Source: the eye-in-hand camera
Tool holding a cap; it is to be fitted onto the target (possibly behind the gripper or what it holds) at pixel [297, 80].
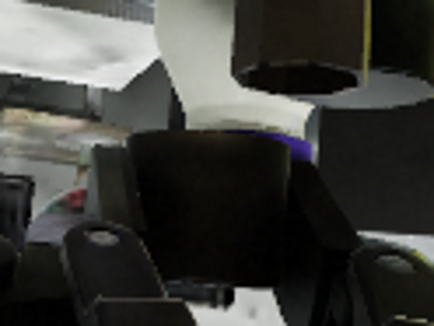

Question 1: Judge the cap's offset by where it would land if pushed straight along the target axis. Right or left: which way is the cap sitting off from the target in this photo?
left
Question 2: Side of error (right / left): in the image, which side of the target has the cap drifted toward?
Left
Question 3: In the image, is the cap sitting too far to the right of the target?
No
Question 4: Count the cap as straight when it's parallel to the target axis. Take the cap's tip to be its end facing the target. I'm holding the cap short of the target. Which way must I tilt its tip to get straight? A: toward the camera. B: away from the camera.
B
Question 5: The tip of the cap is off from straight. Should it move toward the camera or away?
away
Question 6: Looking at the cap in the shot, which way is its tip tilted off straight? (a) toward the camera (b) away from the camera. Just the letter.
a
